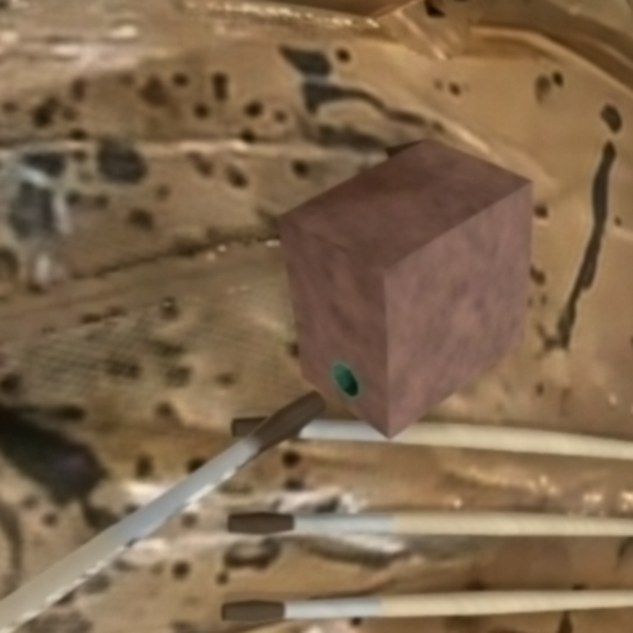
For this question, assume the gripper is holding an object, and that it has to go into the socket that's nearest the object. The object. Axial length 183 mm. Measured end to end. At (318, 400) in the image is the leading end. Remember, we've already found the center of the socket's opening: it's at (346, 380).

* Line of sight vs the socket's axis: 59°
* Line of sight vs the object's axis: 61°
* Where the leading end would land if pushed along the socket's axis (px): (366, 367)
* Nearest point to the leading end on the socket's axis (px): (299, 411)
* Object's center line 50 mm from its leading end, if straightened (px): (89, 553)
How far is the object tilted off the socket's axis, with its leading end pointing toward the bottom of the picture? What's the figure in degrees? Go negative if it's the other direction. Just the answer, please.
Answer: -1
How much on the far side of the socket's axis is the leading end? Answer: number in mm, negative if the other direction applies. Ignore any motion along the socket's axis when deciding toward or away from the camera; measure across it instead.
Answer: -8.9
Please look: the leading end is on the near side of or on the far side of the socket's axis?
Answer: Near side
